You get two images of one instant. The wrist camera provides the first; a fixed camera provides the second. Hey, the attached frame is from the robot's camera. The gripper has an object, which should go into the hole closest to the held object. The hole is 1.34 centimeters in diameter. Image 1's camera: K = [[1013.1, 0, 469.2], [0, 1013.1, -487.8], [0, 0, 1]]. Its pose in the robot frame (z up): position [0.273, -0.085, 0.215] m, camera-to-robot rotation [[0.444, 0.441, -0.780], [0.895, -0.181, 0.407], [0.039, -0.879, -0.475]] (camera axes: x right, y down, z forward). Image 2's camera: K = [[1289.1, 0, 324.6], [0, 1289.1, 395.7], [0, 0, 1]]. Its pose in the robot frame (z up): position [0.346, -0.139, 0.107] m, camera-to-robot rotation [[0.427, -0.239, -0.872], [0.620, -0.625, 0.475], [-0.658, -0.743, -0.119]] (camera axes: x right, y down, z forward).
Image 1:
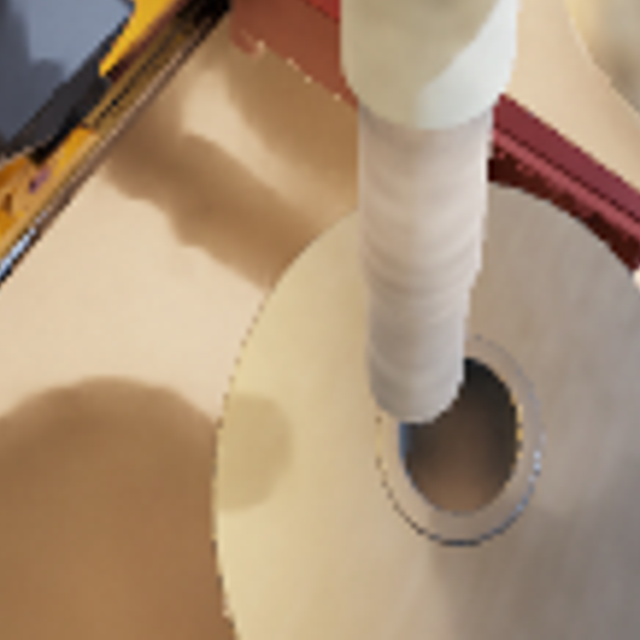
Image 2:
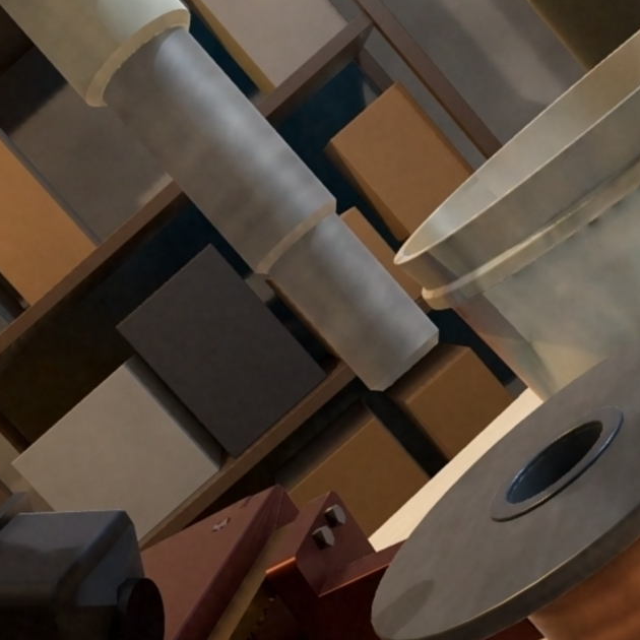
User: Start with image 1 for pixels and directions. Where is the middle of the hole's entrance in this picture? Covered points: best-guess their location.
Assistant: (459, 430)
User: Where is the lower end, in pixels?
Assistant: (414, 371)
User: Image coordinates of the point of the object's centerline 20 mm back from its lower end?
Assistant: (419, 241)
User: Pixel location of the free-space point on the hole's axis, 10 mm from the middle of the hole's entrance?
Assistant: (462, 389)
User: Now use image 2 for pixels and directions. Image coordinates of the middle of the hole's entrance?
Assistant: (553, 461)
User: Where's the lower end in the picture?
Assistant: (410, 366)
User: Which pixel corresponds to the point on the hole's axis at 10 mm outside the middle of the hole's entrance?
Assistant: (496, 395)
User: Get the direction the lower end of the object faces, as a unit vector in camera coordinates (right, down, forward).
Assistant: [0.66, 0.75, -0.01]
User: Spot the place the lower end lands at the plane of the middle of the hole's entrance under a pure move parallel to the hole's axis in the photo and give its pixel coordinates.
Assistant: (522, 495)
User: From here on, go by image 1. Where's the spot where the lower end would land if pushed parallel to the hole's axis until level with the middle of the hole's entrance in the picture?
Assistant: (412, 452)
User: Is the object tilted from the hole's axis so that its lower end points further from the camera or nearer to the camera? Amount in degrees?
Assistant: 7° nearer
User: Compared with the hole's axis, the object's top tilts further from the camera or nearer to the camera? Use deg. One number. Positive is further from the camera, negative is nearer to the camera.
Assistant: 7
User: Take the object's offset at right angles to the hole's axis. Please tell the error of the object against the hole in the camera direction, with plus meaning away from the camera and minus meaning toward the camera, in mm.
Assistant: -2 mm
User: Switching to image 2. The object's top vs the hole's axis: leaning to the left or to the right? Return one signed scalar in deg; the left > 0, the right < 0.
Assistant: 0
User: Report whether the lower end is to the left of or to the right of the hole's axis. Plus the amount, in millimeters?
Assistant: 5 mm left
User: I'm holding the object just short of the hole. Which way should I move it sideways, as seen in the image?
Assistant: Right.
